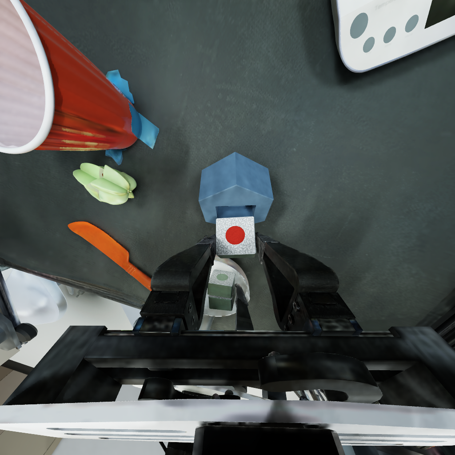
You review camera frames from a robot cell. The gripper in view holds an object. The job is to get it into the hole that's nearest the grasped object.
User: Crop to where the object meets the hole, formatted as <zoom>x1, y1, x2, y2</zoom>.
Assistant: <zoom>190, 170, 290, 270</zoom>
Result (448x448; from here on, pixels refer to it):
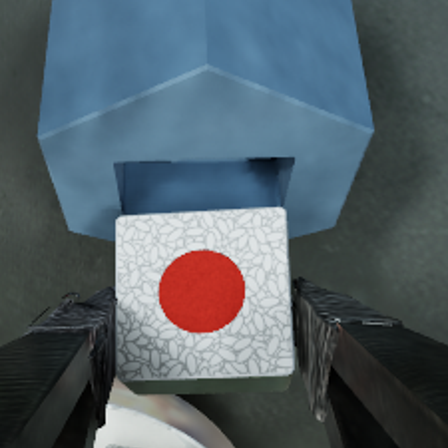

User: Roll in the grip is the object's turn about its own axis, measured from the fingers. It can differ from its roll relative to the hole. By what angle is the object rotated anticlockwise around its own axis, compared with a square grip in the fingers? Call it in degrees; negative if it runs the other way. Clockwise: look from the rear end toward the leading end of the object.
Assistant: 6.3

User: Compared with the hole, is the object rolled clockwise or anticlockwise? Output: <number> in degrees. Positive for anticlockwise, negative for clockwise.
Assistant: 5.3

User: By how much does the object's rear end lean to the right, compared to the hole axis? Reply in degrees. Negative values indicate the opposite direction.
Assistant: -0.6

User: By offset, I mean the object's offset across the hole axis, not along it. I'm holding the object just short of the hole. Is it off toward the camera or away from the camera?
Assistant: It's off away from the camera.

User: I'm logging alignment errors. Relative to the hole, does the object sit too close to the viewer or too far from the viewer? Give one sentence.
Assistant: It sits too far from the viewer.

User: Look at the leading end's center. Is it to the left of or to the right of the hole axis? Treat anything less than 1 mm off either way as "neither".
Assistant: neither

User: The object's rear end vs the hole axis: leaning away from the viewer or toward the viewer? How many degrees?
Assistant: 6.1° away

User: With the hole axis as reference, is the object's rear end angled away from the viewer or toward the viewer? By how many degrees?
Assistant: 6.1° away
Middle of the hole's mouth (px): [202, 188]
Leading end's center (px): [202, 229]
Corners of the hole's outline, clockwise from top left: [112, 160], [295, 157], [281, 213], [122, 215]
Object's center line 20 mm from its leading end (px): [204, 311]
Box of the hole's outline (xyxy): [112, 157, 295, 215]
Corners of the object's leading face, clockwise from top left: [114, 214], [286, 205], [282, 243], [131, 249]
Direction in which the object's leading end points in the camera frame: [0.00, -0.94, 0.35]
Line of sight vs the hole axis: 57.4°
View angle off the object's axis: 67.1°
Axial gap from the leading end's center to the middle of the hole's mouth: 8 mm
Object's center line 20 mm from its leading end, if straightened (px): [205, 308]
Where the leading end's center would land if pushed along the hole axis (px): [201, 200]
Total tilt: 6.1°
